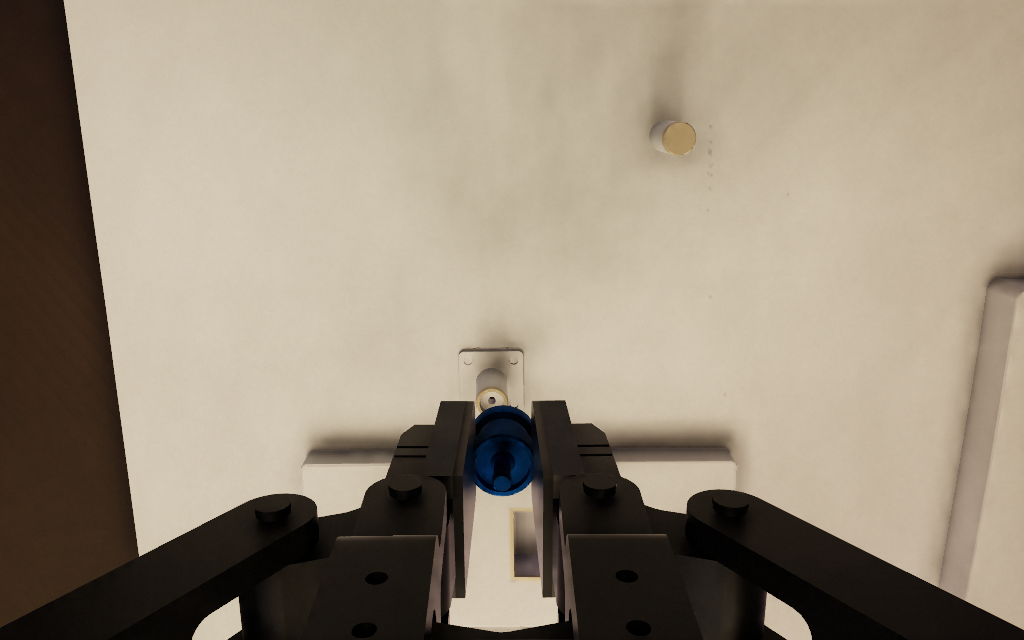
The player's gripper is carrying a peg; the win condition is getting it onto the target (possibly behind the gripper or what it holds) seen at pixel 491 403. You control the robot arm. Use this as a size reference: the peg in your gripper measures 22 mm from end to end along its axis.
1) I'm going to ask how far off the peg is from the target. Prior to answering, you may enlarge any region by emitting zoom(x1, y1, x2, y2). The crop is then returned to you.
zoom(400, 320, 600, 520)
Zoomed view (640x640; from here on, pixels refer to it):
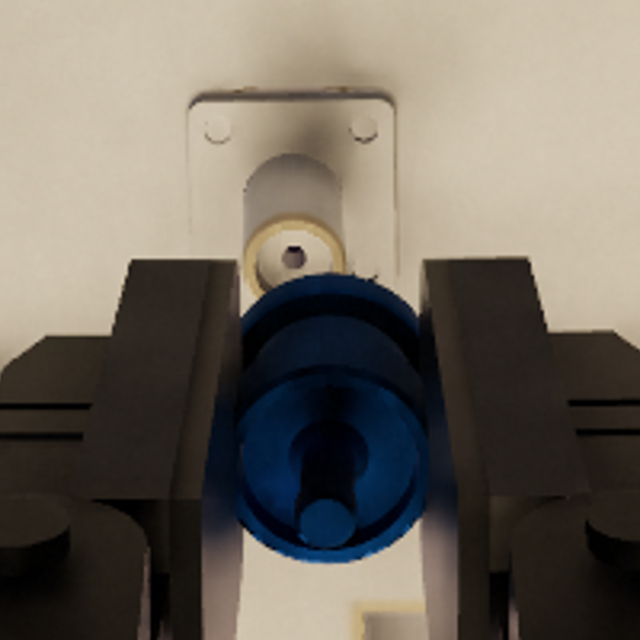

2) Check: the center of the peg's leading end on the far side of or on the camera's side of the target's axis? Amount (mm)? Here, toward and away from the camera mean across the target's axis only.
3.2 mm to the camera's side

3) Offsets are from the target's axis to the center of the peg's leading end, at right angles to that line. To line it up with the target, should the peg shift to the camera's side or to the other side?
the other side

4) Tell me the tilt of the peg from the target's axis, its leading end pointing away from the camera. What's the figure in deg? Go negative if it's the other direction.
-1

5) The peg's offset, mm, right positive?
2.9 mm

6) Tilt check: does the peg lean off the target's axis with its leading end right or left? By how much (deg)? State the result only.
1° right
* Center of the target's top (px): (293, 268)
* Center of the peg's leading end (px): (332, 365)
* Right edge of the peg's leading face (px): (437, 367)
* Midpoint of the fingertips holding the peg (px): (329, 447)
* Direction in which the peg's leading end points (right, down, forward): [0.00, -0.28, 0.96]

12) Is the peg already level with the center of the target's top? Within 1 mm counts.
No
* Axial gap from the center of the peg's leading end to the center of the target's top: 26.2 mm
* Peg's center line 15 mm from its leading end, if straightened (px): (332, 463)
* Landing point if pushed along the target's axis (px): (331, 229)
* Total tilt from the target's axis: 1°
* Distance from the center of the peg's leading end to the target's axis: 4.3 mm
